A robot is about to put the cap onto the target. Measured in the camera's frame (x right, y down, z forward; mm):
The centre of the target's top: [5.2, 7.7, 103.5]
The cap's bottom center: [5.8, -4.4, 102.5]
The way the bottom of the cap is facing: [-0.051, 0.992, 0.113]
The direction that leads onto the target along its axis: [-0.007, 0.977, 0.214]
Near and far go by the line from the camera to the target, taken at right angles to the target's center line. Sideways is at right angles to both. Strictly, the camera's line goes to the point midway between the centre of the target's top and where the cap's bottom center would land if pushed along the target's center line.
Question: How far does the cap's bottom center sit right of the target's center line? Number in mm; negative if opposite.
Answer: 0.4
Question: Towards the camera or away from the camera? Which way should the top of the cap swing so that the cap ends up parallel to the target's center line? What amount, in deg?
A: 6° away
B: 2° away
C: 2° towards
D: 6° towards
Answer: D
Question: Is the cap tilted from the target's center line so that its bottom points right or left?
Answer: left
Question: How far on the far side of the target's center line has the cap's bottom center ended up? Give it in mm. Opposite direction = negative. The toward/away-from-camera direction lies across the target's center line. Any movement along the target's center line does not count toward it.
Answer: 1.6
